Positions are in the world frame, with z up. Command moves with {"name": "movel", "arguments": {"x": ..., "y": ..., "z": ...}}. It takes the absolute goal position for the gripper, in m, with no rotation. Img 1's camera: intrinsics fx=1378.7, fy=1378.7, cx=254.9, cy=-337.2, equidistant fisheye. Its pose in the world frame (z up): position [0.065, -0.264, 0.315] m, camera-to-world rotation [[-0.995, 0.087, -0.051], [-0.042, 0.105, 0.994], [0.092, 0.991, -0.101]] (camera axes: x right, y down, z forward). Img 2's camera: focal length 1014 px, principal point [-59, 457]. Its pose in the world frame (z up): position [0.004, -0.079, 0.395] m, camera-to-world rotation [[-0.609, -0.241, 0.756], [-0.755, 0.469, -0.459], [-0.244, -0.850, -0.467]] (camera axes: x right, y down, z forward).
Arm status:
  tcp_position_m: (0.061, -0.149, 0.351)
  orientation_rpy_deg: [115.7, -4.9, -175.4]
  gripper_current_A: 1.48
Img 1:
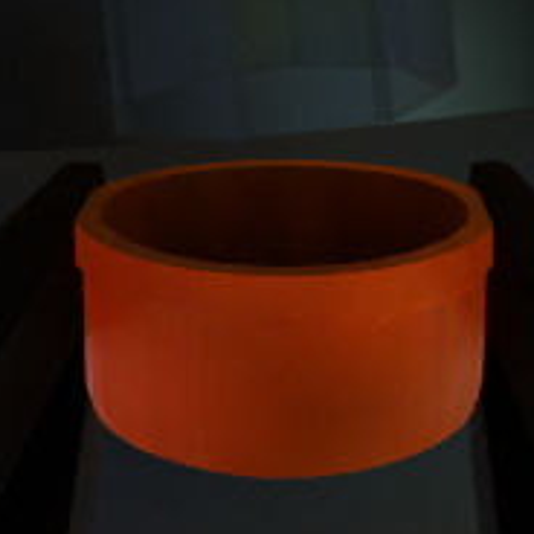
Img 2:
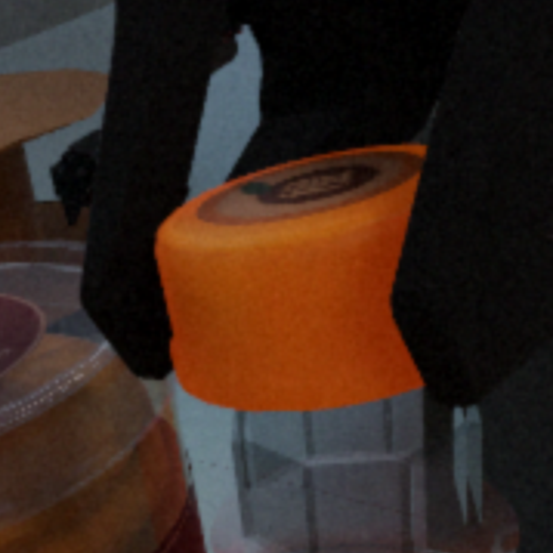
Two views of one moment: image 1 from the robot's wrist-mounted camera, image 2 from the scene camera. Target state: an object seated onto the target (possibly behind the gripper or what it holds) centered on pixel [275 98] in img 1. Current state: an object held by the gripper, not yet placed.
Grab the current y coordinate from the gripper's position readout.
-0.149
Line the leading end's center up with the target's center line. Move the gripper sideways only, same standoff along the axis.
{"name": "movel", "arguments": {"x": 0.061, "y": -0.152, "z": 0.351}}
